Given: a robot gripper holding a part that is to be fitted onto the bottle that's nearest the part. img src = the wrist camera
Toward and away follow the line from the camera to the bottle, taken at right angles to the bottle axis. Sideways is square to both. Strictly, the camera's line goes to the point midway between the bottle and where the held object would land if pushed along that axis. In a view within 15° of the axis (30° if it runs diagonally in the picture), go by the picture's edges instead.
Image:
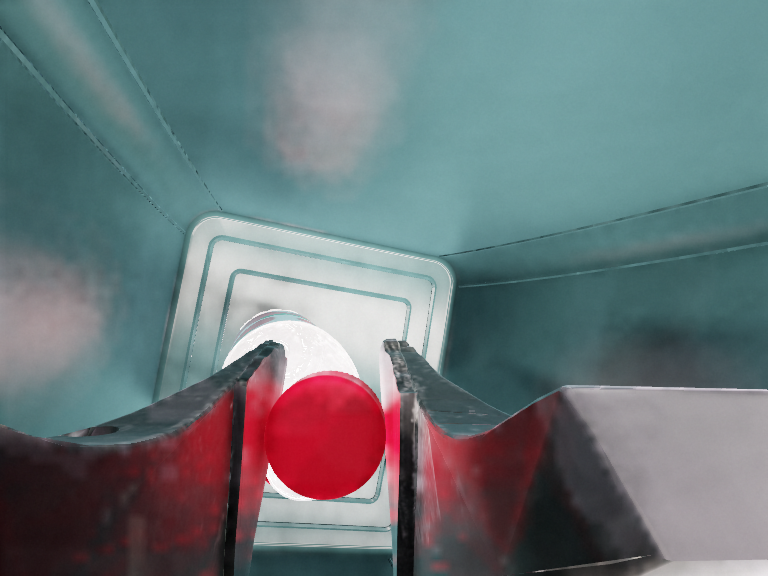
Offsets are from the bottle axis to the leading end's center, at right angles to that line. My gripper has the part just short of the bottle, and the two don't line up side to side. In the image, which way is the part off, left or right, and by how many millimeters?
Right, 8.7 mm
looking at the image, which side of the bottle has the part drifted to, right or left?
right
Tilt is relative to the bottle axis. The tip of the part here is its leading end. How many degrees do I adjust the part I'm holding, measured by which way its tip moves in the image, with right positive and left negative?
-11°
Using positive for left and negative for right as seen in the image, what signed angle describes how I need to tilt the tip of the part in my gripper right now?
11°
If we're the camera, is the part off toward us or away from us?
toward us
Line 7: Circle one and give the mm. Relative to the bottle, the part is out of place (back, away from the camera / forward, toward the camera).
Forward, toward the camera, 7.9 mm
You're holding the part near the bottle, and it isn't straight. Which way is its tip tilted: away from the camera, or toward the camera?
away
